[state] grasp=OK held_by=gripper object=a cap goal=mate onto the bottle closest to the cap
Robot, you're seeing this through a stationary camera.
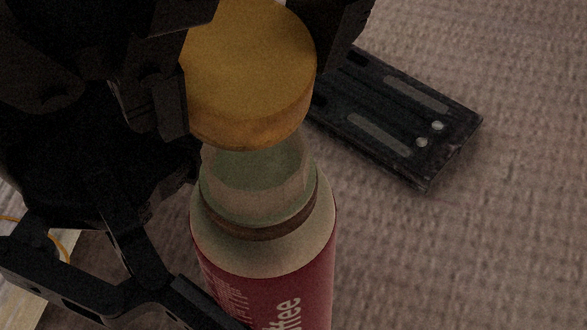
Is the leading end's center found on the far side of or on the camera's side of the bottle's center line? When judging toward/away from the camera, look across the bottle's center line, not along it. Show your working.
Leading end at (241, 87), bottle at (255, 149)
Gap along the axis ≈ 27.2 mm
Pushed straight on, it lands at (248, 143)
Its miss has a component of 7.2 px away from the camera
Scale that way ≈ 2.6 px/mm
Offset = 7.2 / 2.6 = 2.8 mm
So: far side

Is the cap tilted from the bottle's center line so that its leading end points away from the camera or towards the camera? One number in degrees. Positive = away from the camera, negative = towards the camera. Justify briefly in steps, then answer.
If it were straight, the cap would be seen about 41° from end-on
It's seen about 29° from end-on
Its top leans 41 - 29 = 12° towards the camera, so its leading end points away from the camera
So: 12

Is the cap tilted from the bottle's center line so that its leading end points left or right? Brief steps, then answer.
Leading end at (241, 87)
10 mm back along its center line: (241, 68)
If it were straight, that would be at (237, 62)
The difference has a component of 3.1 px right
At about 3.74 px/mm, that's 3.1 / 3.74 = 0.8 mm
Its top leans asin(0.8 / 10) = 5° that way, so its leading end points left
So: left
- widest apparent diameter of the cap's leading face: 142 px
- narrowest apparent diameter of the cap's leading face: 125 px
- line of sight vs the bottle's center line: 35 degrees
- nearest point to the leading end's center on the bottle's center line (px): (248, 93)
